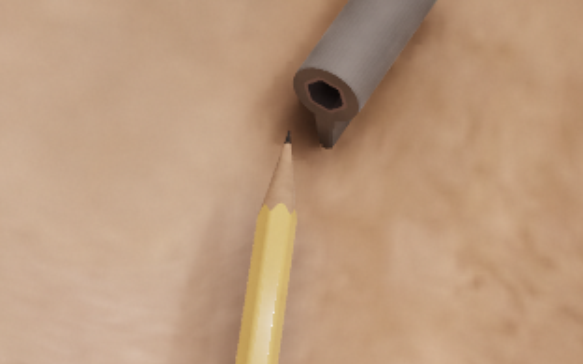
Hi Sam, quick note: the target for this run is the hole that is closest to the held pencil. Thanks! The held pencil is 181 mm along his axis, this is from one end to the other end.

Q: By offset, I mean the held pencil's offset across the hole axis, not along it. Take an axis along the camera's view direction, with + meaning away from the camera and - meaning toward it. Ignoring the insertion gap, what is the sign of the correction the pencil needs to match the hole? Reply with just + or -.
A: +

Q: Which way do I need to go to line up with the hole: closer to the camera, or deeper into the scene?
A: Deeper into the scene.

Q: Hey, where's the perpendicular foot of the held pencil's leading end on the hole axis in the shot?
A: x=290, y=144

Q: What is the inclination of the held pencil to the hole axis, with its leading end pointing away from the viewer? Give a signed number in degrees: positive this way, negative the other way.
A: 8

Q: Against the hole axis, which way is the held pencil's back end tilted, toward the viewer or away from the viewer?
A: toward

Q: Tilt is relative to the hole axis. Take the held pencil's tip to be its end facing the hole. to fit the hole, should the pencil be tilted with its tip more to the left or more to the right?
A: right

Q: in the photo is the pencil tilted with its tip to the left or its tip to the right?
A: left

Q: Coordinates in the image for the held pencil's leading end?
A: x=289, y=130

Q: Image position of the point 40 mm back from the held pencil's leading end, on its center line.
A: x=264, y=310

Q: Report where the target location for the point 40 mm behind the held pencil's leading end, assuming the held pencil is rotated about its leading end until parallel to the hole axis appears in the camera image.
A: x=179, y=283

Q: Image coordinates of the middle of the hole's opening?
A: x=325, y=95

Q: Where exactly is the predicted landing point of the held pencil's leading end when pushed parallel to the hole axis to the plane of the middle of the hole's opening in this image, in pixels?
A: x=325, y=80
